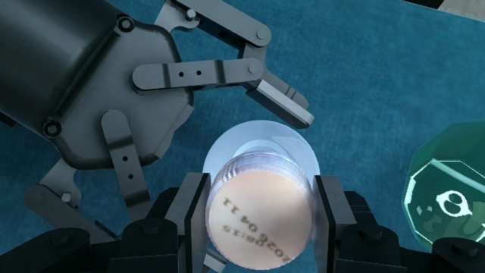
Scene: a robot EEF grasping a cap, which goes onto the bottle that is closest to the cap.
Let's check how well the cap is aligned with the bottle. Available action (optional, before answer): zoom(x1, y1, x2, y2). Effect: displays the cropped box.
zoom(160, 43, 390, 273)
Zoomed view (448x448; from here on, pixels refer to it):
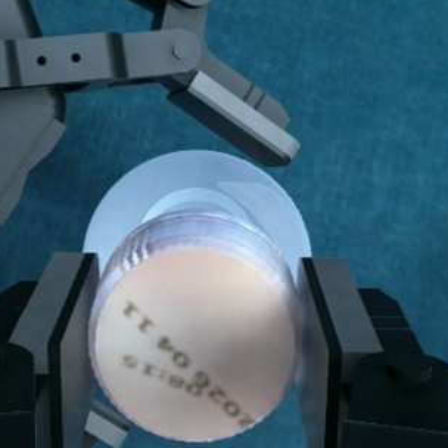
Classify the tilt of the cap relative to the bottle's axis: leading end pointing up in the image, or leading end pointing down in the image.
Up
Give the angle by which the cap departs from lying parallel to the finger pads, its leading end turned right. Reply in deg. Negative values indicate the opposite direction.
0
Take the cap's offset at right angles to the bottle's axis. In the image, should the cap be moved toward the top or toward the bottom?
Top
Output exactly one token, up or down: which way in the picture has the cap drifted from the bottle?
down
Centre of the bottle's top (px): (196, 246)
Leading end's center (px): (196, 306)
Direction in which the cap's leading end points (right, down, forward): [0.05, -0.16, 0.99]
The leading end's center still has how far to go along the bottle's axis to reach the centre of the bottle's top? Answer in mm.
Unclear from nearly end-on: probably 21 to 42 mm. A look from the side would help.
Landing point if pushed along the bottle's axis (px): (194, 323)
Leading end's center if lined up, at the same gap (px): (199, 212)
